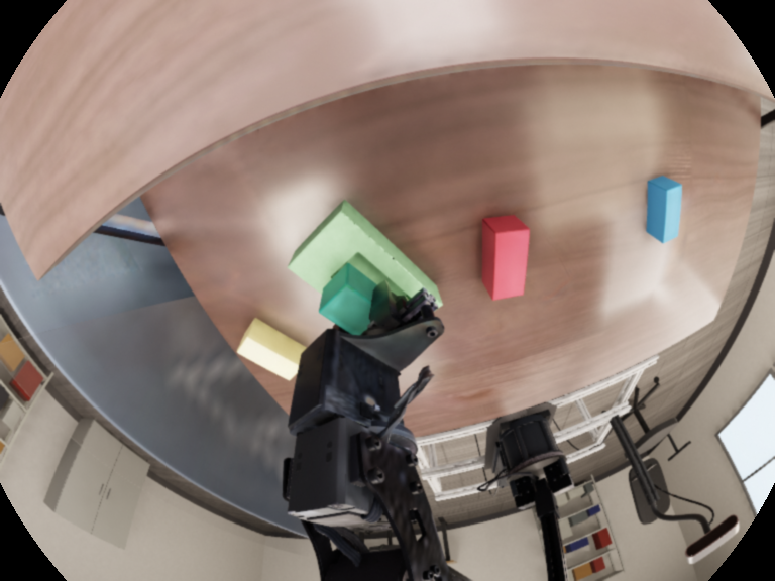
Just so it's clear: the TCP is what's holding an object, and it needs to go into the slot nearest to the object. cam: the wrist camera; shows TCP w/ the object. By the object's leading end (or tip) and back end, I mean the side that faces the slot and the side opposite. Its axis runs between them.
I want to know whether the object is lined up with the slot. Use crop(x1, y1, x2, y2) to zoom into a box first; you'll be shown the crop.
crop(290, 190, 460, 360)
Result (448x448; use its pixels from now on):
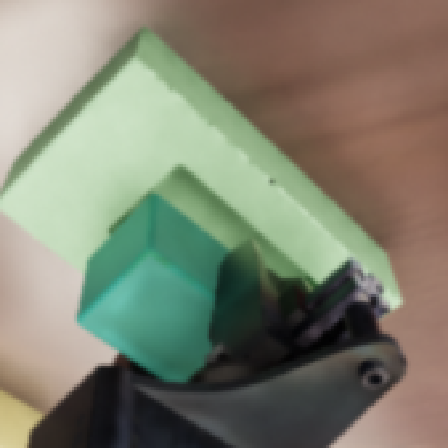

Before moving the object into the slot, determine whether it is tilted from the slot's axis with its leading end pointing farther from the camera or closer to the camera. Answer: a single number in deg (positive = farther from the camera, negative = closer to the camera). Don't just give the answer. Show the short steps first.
If it were straight, the object would be seen about 36° from end-on
It's seen about 35° from end-on
Its back end leans 36 - 35 = 1° closer to the camera, so its leading end points farther from the camera
So: +1

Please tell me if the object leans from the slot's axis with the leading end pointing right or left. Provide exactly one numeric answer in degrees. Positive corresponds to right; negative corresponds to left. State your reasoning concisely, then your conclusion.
Leading end at (203, 287)
20 mm back along its center line: (204, 331)
If it were straight, that would be at (202, 332)
The difference has a component of 1.6 px right
At about 3.86 px/mm, that's 1.6 / 3.86 = 0.4 mm
Its back end leans asin(0.4 / 20) = 1° that way, so its leading end points left
So: -1

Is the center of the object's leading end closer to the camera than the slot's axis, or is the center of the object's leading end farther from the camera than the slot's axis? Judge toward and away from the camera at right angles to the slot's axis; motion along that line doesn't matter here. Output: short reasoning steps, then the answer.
Leading end at (203, 287), slot at (221, 264)
Gap along the axis ≈ 7.5 mm
Pushed straight in, it lands at (203, 272)
Its miss has a component of 7.8 px farther from the camera
Scale that way ≈ 2.89 px/mm
Offset = 7.8 / 2.89 = 2.7 mm
So: farther

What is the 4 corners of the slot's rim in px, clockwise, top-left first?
(105, 231), (180, 162), (331, 295), (257, 351)

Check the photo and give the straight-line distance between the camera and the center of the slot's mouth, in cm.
22.4 cm
